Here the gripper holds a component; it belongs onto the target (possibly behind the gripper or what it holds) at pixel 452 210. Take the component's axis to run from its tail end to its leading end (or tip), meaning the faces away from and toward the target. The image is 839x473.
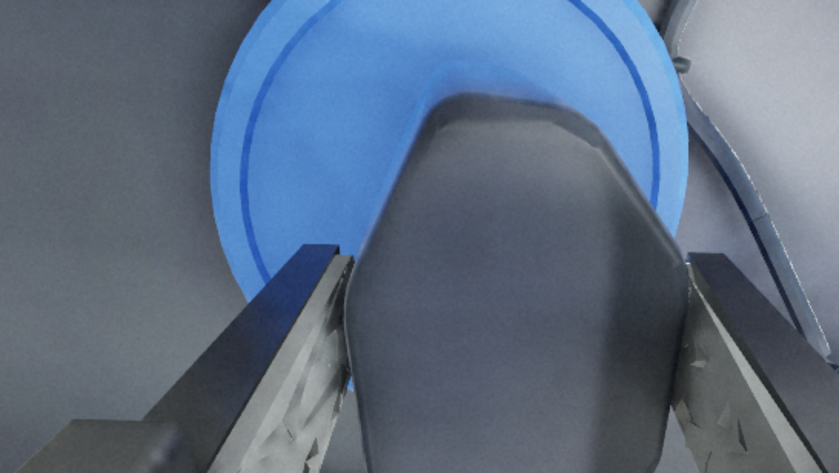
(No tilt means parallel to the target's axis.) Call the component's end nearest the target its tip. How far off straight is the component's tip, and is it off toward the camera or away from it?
3°, away from the camera
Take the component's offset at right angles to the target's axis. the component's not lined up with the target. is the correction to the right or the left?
to the left
